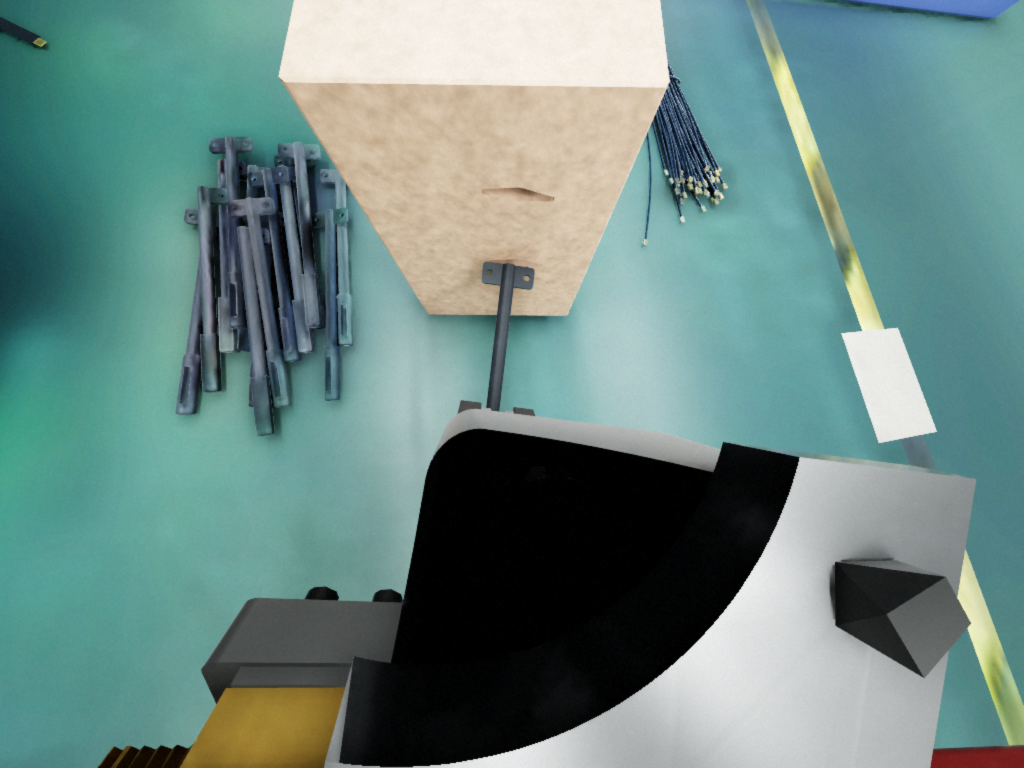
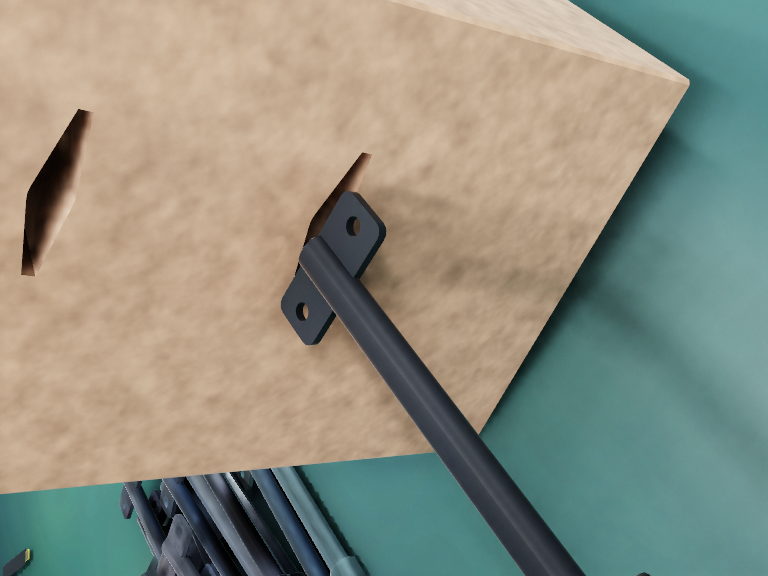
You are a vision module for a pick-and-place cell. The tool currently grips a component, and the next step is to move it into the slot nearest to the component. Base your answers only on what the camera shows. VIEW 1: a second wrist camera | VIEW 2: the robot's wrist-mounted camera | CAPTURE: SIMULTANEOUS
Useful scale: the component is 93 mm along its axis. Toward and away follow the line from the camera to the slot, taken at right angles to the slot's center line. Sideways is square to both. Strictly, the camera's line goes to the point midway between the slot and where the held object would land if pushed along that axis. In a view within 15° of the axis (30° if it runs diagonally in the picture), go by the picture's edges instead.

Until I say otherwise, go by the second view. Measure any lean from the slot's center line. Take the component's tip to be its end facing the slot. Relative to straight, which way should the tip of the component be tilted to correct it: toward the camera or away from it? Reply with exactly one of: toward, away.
away
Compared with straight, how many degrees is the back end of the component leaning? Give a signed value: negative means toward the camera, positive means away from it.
+12°
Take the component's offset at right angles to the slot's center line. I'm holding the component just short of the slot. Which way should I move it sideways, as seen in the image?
Right.
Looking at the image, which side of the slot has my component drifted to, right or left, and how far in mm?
Left, 3.1 mm
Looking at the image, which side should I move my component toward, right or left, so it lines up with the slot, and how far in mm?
Right, 3.1 mm
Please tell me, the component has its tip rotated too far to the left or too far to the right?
Too far to the left.
